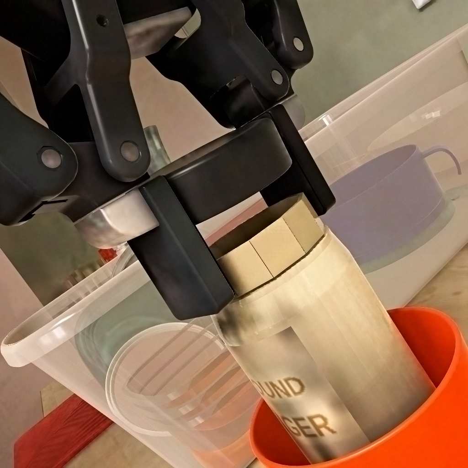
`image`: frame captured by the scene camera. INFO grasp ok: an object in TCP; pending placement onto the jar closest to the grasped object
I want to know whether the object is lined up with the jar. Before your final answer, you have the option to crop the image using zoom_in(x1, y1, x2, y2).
zoom_in(80, 90, 320, 330)
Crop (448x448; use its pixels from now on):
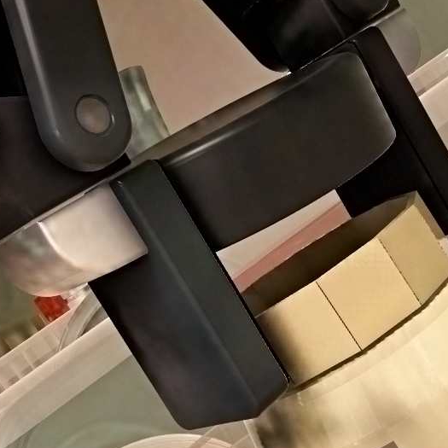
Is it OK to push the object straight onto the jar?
Not yet. Tilt the object's rear end 5.4° left and 4.8° to the far side, pivoting on its lower end. Then slide it straight on.
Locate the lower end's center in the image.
(261, 204)
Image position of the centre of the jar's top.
(304, 264)
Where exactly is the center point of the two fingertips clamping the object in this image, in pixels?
(349, 326)
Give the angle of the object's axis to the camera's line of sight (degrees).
82.0
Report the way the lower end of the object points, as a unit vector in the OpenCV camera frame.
[0.47, 0.86, 0.21]
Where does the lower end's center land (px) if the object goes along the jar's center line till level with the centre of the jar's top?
(302, 265)
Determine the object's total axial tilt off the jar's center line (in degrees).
7.2
